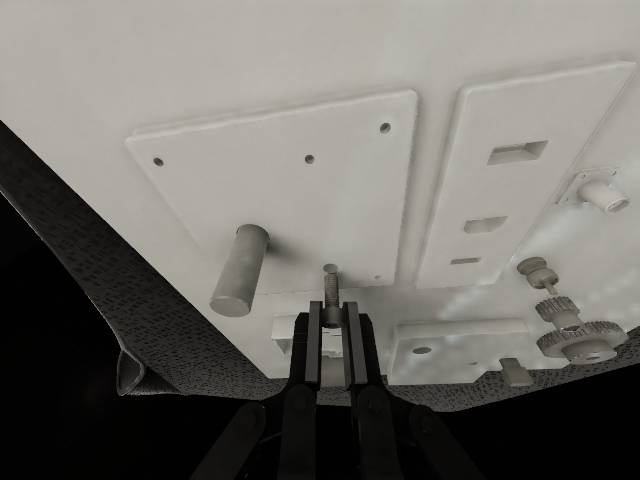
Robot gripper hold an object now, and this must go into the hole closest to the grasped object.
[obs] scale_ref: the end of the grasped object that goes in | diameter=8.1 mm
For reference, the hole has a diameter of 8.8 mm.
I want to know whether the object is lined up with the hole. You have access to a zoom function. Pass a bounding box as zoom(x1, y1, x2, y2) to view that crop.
zoom(290, 240, 390, 340)
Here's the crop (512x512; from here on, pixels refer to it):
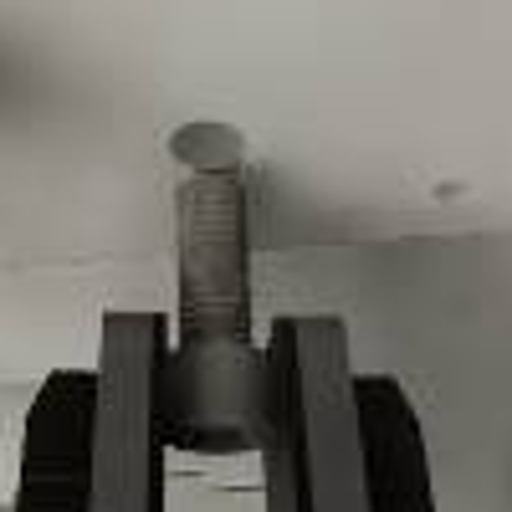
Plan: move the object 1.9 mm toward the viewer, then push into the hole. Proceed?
No. Swing the object's back end 9° toward the viewer, pivoting on its leading end. Then make that move, and slide it straight in.
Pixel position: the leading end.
[210, 190]
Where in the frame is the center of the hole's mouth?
[207, 145]
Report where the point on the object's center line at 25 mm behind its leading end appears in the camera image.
[218, 405]
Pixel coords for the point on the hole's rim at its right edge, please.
[245, 144]
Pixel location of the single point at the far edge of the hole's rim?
[208, 169]
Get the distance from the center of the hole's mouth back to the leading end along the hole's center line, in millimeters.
5.1 mm
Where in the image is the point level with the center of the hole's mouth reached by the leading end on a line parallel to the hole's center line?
[209, 155]
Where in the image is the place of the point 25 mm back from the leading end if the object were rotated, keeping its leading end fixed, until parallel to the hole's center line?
[216, 389]
